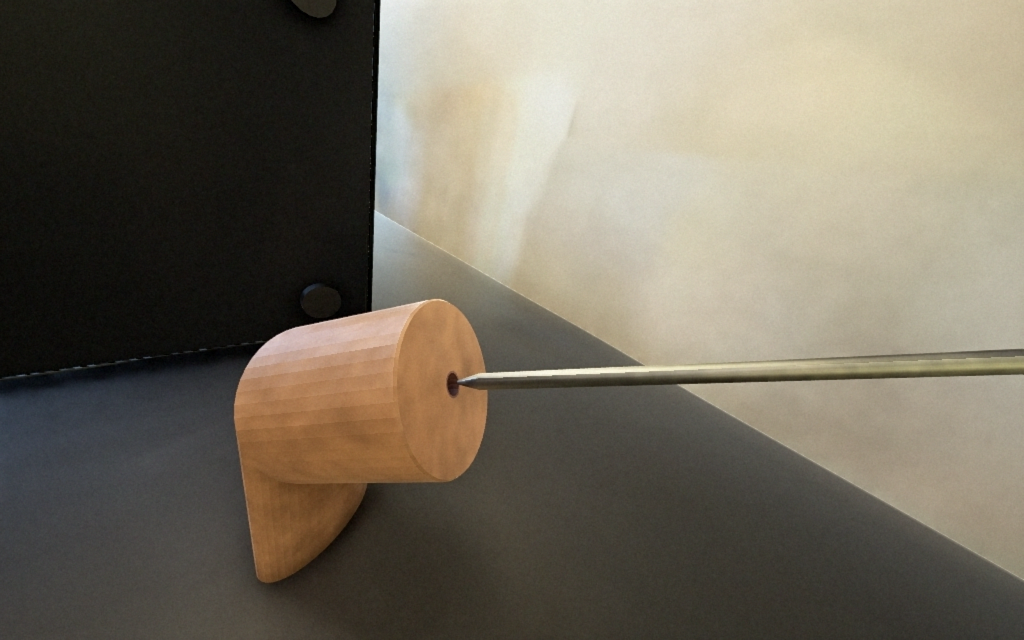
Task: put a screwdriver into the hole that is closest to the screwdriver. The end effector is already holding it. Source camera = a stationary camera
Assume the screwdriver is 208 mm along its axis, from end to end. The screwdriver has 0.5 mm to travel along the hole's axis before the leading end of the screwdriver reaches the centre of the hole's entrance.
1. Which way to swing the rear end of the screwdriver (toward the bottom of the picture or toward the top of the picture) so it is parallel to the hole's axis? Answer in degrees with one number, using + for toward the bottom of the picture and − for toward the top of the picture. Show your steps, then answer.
Leading end at [458, 382]
50 mm back along its center line: [675, 374]
If it were straight, that would be at [672, 357]
The difference has a component of 16.8 px toward the bottom of the picture
At about 4.95 px/mm, that's 16.8 / 4.95 = 3.4 mm
Its rear end leans asin(3.4 / 50) = 4° that way, so its leading end points toward the top of the picture
So: -4
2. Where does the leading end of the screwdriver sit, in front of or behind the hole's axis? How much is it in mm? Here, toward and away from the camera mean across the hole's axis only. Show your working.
Leading end at [458, 382], hole at [453, 384]
Gap along the axis ≈ 0.5 mm
Pushed straight in, it lands at [456, 382]
Its miss has a component of 3.3 px away from the viewer
Scale that way ≈ 1.95 px/mm
Offset = 3.3 / 1.95 = 1.7 mm
So: behind, 1.7 mm
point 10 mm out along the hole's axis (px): [490, 380]
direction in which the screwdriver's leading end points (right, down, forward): [-0.95, 0.09, 0.31]
